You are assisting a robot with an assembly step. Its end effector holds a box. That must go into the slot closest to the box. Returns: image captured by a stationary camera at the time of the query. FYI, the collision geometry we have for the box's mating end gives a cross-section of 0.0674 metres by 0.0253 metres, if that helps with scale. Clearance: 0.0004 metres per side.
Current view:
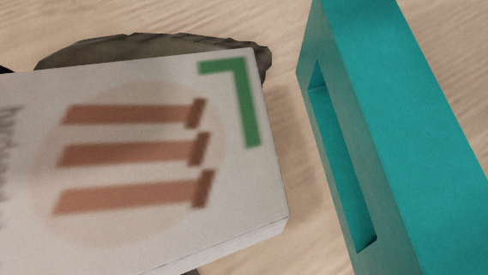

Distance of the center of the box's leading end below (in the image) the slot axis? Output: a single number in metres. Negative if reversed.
-0.0131
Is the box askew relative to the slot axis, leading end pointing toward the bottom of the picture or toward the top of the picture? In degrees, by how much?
0°
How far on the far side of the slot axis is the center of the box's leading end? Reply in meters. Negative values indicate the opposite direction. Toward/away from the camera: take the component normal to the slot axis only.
0.0155
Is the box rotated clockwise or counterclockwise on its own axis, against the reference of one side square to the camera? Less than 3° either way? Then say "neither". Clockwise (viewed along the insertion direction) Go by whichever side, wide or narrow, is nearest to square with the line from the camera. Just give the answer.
counterclockwise
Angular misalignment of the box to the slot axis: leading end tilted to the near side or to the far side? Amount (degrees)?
0°
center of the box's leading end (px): (267, 134)
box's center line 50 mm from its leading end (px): (85, 180)
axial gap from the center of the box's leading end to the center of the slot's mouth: 0.0196 m
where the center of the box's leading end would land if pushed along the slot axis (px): (318, 120)
